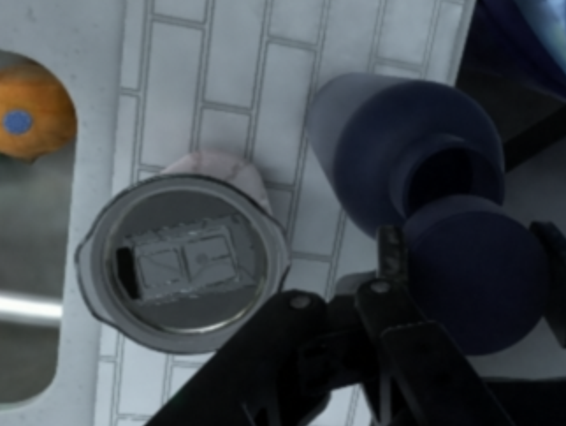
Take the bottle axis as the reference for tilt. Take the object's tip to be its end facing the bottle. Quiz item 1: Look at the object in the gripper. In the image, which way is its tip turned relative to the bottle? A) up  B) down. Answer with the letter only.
B
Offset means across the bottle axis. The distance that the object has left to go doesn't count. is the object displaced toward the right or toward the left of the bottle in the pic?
toward the left
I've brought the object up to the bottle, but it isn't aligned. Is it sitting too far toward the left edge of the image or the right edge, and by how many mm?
The left edge, 2.5 mm
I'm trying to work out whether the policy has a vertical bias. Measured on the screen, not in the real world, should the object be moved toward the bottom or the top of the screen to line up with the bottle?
Top
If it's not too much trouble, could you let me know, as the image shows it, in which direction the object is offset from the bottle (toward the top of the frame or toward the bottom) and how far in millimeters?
Toward the bottom of the frame, 17.6 mm
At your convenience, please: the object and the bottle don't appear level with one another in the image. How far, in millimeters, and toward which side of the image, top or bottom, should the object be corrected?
Toward the top, 17.6 mm
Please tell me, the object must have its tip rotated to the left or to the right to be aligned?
To the left.
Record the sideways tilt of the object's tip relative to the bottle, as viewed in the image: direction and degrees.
Right, 10°
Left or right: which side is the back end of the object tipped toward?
Left
